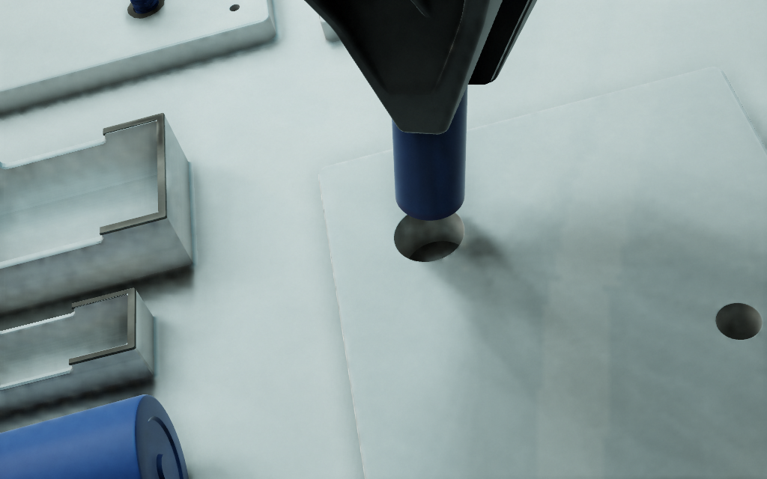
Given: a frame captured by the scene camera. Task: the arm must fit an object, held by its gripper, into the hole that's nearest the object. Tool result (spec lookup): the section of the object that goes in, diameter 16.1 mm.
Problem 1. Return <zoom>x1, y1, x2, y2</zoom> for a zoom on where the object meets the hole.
<zoom>330, 130, 520, 320</zoom>
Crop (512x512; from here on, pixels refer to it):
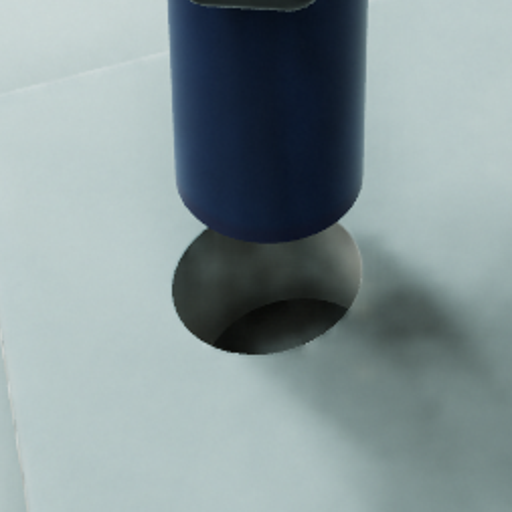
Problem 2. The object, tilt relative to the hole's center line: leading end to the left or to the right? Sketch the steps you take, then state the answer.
Leading end at [269, 176]
10 mm back along its center line: [268, 95]
If it were straight, that would be at [248, 98]
The difference has a component of 20.0 px to the right
At about 12.09 px/mm, that's 20.0 / 12.09 = 1.7 mm
Its top leans asin(1.7 / 10) = 10° that way, so its leading end points to the left
Answer: Left
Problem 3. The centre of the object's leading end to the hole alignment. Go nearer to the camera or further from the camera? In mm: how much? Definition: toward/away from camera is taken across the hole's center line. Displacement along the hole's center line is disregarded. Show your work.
Leading end at [269, 176], hole at [266, 277]
Gap along the axis ≈ 11.1 mm
Pushed straight in, it lands at [290, 258]
Its miss has a component of 12.3 px further from the camera
Scale that way ≈ 8.61 px/mm
Offset = 12.3 / 8.61 = 1.4 mm
Answer: Nearer, 1.4 mm
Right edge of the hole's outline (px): [359, 252]
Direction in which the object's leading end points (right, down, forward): [0.04, 0.65, 0.76]
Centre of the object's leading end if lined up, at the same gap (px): [244, 196]
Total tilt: 10°
